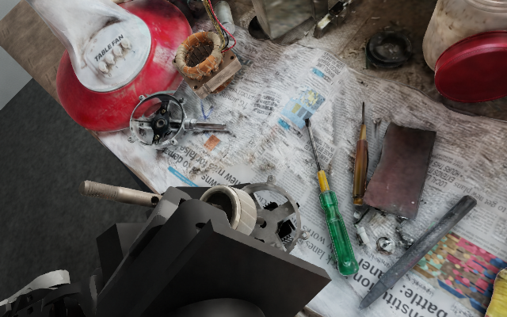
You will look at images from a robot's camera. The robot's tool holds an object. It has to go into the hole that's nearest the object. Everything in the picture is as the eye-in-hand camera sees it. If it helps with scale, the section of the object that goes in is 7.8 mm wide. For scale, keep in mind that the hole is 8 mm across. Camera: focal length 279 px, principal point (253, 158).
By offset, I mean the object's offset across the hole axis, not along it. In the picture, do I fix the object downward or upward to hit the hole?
Fix it downward in the picture.
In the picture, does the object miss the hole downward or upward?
It misses upward in the picture.
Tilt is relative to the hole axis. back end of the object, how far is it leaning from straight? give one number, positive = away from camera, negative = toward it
+15°
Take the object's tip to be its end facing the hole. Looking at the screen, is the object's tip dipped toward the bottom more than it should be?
No
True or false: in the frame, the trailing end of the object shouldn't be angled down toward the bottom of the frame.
True
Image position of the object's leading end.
(260, 221)
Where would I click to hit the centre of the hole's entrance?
(262, 224)
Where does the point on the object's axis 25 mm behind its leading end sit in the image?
(246, 218)
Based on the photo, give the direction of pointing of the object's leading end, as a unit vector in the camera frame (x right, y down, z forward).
[0.55, 0.28, 0.79]
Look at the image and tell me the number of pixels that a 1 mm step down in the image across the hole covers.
1.0
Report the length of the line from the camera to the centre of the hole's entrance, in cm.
28.6 cm
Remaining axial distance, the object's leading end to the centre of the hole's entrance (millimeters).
Can't tell exactly from this far: roughly 0 to 16 mm. A closer look would settle it.
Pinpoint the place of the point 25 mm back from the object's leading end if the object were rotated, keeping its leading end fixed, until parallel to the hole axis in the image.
(253, 217)
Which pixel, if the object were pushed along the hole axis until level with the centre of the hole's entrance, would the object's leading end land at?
(262, 222)
